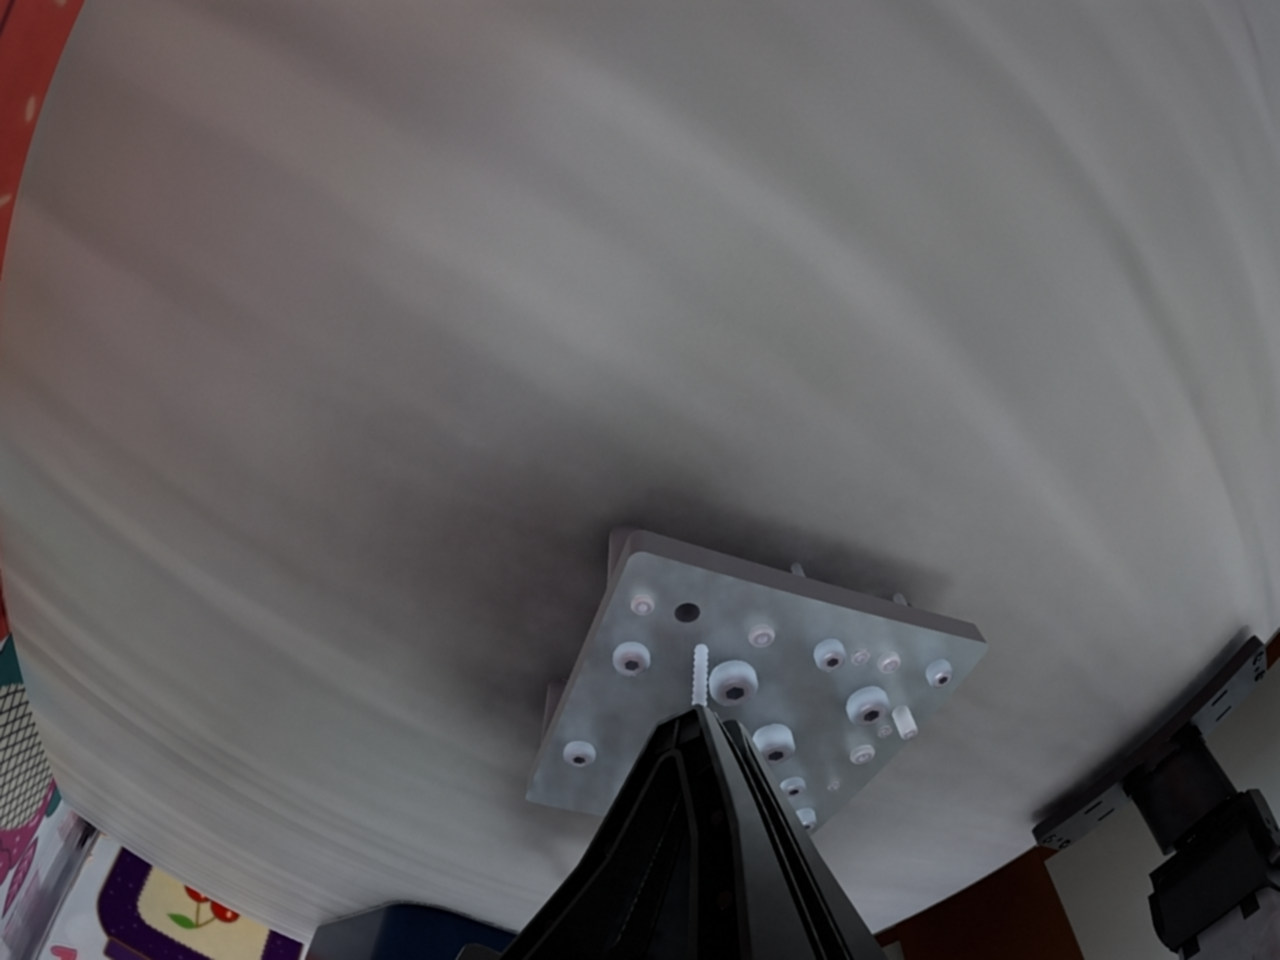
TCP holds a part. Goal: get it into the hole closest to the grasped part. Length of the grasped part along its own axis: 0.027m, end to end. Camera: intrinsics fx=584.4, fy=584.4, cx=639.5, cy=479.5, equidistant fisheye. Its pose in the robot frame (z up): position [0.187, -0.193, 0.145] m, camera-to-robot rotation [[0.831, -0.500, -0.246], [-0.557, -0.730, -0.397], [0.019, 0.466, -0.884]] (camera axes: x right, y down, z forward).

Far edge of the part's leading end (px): (702, 652)
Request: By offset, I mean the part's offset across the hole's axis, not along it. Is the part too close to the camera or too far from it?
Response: Too far
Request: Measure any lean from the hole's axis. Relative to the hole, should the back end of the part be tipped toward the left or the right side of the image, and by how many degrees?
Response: Toward the right side, 7 degrees
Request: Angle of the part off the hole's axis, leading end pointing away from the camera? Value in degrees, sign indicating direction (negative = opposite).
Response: -4
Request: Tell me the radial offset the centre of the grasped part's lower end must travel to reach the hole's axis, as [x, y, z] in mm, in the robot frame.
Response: [1.0, 7.4, 0.0]
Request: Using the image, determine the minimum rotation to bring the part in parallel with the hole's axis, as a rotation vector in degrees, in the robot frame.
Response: [-1, 9, 0]
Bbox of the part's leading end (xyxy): [694, 643, 708, 652]
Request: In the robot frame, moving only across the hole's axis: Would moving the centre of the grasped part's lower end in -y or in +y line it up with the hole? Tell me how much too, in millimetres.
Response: +y, 7.4 mm
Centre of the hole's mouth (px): (687, 612)
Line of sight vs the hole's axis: 41°
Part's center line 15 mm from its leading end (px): (699, 698)
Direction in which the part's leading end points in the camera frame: [0.10, -0.55, 0.83]
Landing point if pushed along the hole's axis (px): (699, 633)
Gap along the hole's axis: 5.2 mm
